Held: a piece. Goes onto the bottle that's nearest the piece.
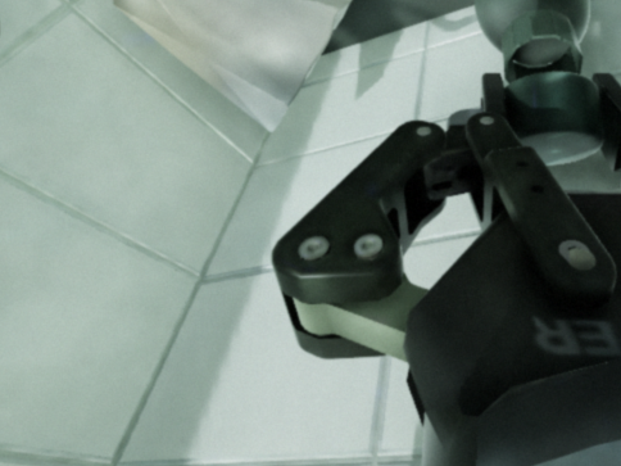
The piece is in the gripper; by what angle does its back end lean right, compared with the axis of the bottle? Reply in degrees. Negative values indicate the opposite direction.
-4.4
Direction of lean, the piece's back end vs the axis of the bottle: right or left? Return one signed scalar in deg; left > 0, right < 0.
4.4
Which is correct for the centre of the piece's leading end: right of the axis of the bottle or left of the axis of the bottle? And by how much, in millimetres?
0.3 mm left
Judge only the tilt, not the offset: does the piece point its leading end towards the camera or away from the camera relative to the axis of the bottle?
towards
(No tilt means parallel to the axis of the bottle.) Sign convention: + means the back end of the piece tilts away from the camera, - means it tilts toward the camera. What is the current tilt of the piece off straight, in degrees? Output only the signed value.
+18.4
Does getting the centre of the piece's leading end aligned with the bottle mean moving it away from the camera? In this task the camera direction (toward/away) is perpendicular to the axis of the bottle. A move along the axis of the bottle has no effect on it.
yes
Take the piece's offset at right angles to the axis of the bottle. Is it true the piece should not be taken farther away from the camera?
No
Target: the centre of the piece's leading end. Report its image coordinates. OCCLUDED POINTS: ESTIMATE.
[547, 94]
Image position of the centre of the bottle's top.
[542, 67]
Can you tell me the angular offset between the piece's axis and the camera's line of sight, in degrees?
60.6
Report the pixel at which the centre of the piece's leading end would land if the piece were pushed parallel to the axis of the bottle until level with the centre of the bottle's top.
[541, 64]
